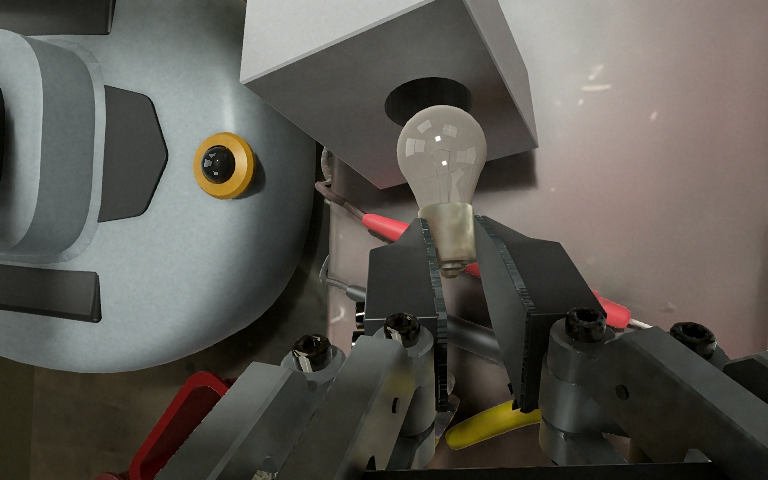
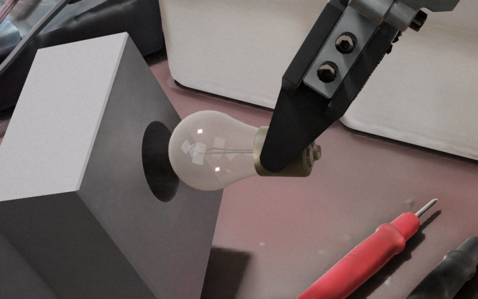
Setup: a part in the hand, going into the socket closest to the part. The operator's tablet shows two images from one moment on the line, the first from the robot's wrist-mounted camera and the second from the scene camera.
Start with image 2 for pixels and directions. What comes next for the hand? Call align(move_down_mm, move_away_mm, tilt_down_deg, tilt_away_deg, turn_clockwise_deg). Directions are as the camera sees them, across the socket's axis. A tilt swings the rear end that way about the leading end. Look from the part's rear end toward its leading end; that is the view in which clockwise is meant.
align(3.1, -1.6, -9, -4, 0)
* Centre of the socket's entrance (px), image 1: (428, 105)
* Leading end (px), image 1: (438, 109)
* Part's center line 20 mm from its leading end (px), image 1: (443, 176)
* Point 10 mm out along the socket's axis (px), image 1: (430, 135)
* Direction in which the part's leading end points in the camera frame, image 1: [-0.05, -0.98, 0.18]
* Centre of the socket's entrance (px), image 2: (161, 161)
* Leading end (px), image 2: (171, 150)
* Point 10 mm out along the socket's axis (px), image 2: (189, 157)
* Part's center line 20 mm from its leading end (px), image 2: (231, 150)
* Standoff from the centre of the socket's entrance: 3.1 mm
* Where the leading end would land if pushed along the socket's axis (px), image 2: (162, 151)
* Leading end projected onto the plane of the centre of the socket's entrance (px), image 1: (437, 100)
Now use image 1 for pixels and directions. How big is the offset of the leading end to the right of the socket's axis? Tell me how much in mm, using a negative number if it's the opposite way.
2.8
